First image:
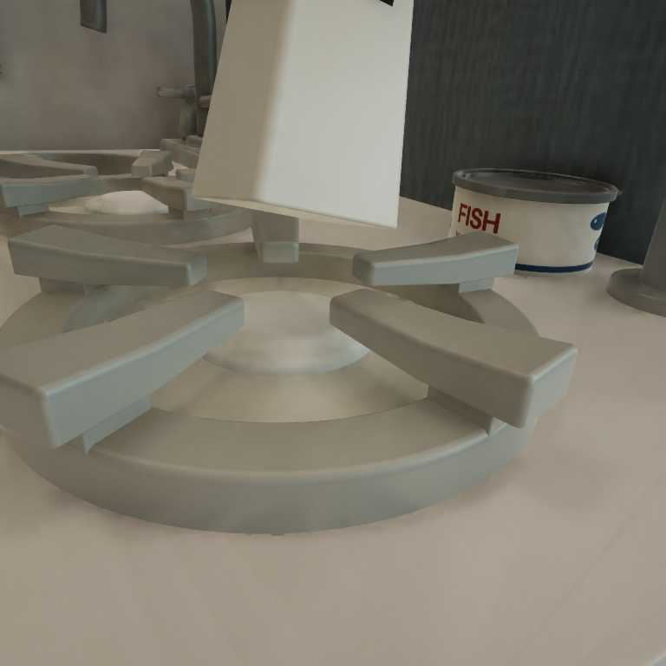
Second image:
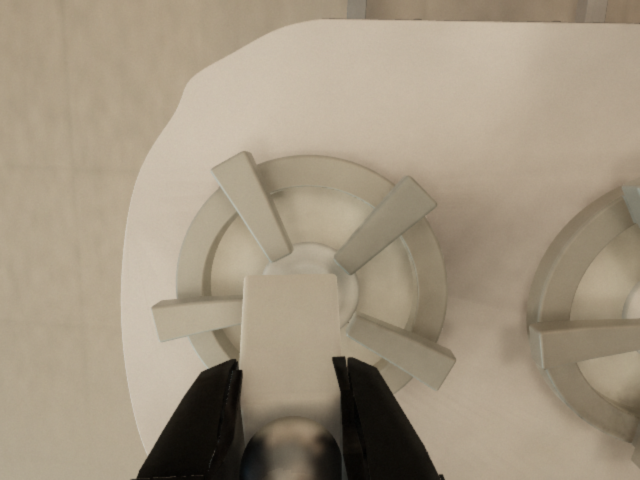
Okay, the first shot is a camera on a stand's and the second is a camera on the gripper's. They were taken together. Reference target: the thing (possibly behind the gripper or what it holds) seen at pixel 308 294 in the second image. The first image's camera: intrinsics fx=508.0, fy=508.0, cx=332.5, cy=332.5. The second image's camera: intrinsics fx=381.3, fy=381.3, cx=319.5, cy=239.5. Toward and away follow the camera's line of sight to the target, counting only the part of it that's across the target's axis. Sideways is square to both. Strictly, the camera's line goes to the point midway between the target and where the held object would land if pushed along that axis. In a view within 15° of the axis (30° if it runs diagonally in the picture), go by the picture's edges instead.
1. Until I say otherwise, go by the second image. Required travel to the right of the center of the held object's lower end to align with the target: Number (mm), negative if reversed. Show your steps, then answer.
Leading end at x=291, y=312, target at x=308, y=294
Gap along the axis ≈ 26.3 mm
Pushed straight on, it lands at x=299, y=293
Its miss has a component of 8.5 px to the left
Scale that way ≈ 2.1 px/mm
Offset = 8.5 / 2.1 = 4.0 mm
Final answer: 4.0
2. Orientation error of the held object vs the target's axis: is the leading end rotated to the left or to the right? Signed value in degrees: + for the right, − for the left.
-13
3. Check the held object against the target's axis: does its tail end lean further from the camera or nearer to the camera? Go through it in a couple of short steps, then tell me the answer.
Leading end at x=291, y=312
50 mm back along its center line: x=291, y=411
If it were straight, that would be at x=264, y=376
The difference has a component of 27.5 px further from the camera
At about 3.2 px/mm, that's 27.5 / 3.2 = 8.6 mm
Its tail end leans asin(8.6 / 50) = 10° that way, so its leading end points nearer to the camera
Final answer: Further
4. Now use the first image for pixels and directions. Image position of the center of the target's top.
x=282, y=311
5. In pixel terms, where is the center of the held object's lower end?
x=290, y=213
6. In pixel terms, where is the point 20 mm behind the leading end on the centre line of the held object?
x=303, y=123
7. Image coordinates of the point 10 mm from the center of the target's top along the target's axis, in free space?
x=283, y=274
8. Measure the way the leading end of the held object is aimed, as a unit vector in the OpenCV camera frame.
[-0.16, 0.97, 0.18]
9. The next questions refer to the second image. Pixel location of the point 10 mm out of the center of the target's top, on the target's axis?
x=306, y=301
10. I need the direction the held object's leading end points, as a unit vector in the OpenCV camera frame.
[-0.07, -0.39, 0.92]
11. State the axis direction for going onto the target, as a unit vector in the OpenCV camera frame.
[0.08, -0.16, 0.98]
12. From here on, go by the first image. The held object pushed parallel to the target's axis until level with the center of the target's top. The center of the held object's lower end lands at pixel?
x=289, y=317
